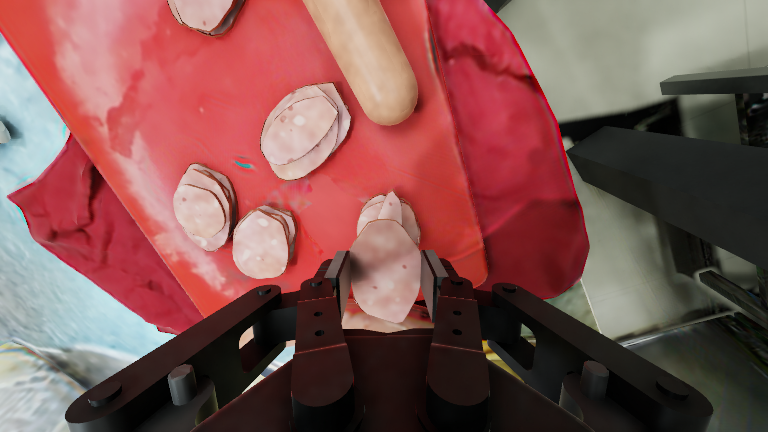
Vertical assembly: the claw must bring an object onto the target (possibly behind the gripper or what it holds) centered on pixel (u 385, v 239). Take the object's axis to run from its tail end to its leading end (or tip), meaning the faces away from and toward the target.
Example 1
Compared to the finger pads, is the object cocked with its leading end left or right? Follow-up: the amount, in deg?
Can't tell exactly from this view: probably between 8° left and 32° right. I'd look again from closer, or from another side.

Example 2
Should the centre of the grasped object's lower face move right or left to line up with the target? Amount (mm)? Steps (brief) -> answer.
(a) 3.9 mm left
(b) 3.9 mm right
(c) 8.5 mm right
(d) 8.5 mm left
Leading end at [385, 272], target at [385, 239]
Gap along the axis ≈ 40.1 mm
Pushed straight on, it lands at [391, 239]
Its miss has a component of 5.5 px right
Scale that way ≈ 1.42 px/mm
Offset = 5.5 / 1.42 = 3.9 mm
Answer: a

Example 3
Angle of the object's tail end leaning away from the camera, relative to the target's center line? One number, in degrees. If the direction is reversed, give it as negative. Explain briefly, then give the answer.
Leading end at [385, 272]
10 mm back along its center line: [385, 280]
If it were straight, that would be at [383, 282]
The difference has a component of 2.3 px toward the camera
At about 1.53 px/mm, that's 2.3 / 1.53 = 1.5 mm
Its tail end leans asin(1.5 / 10) = 9° that way, so its leading end points away from the camera
Answer: -9

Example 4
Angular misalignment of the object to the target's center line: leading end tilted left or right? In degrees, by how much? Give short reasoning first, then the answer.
Leading end at [385, 272]
10 mm back along its center line: [385, 280]
If it were straight, that would be at [383, 282]
The difference has a component of 1.7 px right
At about 1.87 px/mm, that's 1.7 / 1.87 = 0.9 mm
Its tail end leans asin(0.9 / 10) = 5° that way, so its leading end points left
Answer: left, 5°

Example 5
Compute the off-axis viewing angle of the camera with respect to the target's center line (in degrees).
29°

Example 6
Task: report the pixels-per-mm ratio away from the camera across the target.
1.2
